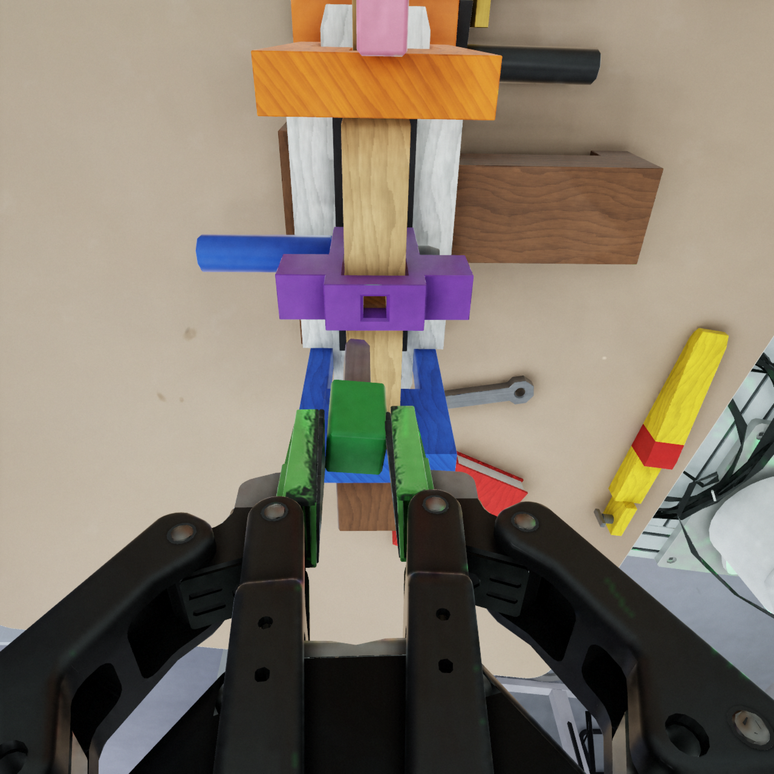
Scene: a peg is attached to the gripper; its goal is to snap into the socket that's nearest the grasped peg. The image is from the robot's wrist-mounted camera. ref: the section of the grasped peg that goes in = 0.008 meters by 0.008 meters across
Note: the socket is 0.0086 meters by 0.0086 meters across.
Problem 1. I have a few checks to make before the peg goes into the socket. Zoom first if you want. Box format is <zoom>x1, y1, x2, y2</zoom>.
<zoom>290, 260, 450, 420</zoom>
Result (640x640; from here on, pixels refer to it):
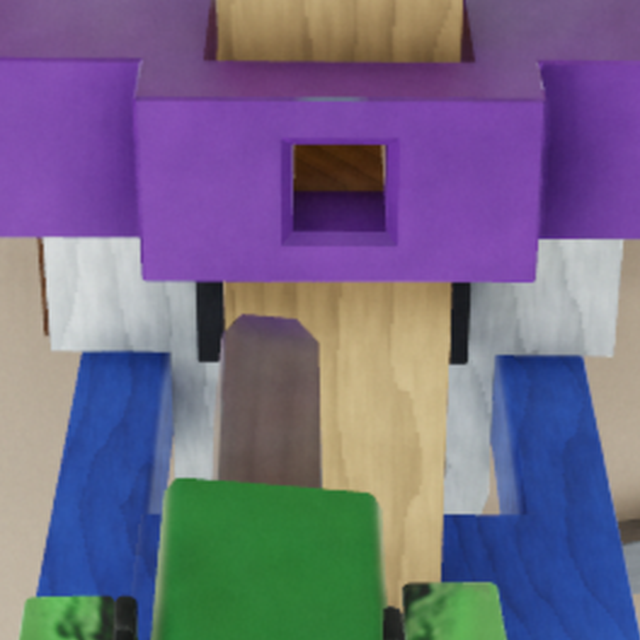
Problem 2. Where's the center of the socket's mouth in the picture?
(339,192)
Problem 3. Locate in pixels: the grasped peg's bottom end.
(266,339)
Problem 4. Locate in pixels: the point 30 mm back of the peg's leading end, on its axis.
(264,571)
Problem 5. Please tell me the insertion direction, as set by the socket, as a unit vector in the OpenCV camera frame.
[-0.03, -0.55, 0.84]
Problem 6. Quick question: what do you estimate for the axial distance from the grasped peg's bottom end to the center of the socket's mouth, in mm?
14 mm
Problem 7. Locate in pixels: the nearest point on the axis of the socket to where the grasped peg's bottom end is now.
(341,265)
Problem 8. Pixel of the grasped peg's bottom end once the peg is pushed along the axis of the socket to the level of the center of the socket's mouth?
(269,263)
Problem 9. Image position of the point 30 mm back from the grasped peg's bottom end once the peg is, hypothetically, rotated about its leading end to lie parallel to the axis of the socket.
(258,534)
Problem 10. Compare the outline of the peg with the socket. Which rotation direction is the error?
Clockwise
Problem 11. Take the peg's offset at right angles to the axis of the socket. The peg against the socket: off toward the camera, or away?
away
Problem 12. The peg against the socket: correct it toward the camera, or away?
toward the camera
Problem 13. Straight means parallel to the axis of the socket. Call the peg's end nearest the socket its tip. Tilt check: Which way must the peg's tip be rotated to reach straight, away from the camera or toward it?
The tip must be rotated 7° away from the camera.
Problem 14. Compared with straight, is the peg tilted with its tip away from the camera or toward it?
It's tilted with its tip toward the camera.
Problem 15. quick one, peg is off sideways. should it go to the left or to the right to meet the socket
to the right
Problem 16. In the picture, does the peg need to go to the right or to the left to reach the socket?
It needs to go to the right.
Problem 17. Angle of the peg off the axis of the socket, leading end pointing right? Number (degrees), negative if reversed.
-1
